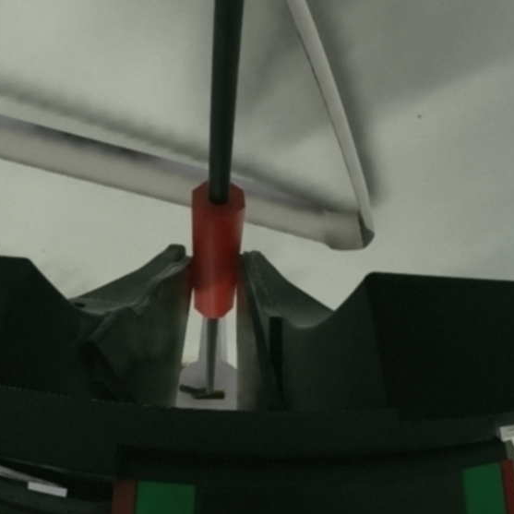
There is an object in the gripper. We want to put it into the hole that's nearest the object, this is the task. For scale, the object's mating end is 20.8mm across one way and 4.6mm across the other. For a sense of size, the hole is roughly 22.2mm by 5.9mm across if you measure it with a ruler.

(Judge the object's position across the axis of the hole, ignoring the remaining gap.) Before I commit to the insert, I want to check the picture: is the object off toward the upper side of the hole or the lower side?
It's off toward the lower side in the picture.

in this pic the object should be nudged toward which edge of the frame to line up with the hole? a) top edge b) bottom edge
a

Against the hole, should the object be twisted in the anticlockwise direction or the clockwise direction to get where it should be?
clockwise

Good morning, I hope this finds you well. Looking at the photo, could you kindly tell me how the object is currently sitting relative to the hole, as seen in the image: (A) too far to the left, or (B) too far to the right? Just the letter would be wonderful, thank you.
A

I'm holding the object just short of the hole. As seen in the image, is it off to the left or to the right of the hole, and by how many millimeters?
To the left, 3 mm

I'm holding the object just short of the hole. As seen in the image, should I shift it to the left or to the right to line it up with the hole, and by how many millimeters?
To the right, 3 mm

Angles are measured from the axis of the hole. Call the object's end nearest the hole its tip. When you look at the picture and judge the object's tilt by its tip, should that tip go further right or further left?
The tip should go further right.

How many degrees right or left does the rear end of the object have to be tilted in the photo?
15° left.

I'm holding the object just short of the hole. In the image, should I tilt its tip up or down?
Up

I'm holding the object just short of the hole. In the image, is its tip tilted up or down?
Down

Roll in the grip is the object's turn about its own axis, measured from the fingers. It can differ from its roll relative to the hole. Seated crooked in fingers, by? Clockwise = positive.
-5°
